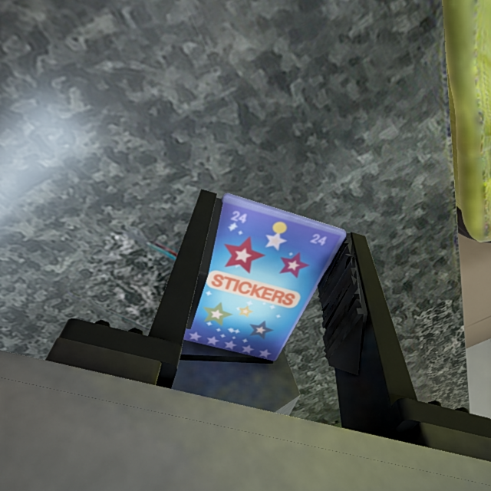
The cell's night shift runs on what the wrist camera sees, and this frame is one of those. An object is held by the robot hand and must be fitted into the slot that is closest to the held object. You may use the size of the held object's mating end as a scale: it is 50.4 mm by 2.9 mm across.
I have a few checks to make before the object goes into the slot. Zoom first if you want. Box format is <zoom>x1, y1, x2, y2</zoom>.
<zoom>90, 160, 340, 410</zoom>
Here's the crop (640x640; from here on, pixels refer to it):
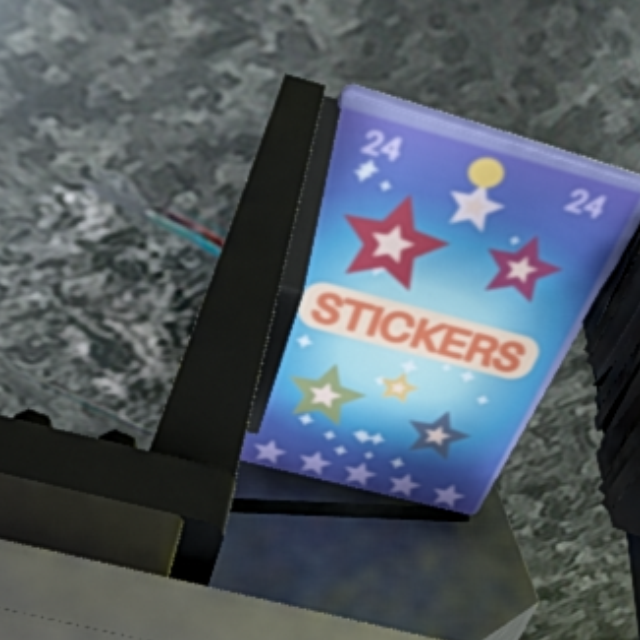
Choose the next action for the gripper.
Tilt the object's rear end 5° away from the viewer, pivoting on its leading end. Roll it 15° anticlockwise, as seen from its rear end. Move the object 5 mm toward the viewer. Then push it straight in.
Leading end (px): x=356, y=485
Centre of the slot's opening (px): x=349, y=510
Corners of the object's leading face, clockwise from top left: x=241, y=451, x=469, y=506, x=469, y=518, x=239, y=462
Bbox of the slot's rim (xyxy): [218, 498, 470, 521]
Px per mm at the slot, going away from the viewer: 3.8
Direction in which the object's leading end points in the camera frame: [-0.28, 0.77, 0.58]
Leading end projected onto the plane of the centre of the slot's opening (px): x=354, y=490
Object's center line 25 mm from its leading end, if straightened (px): x=393, y=391
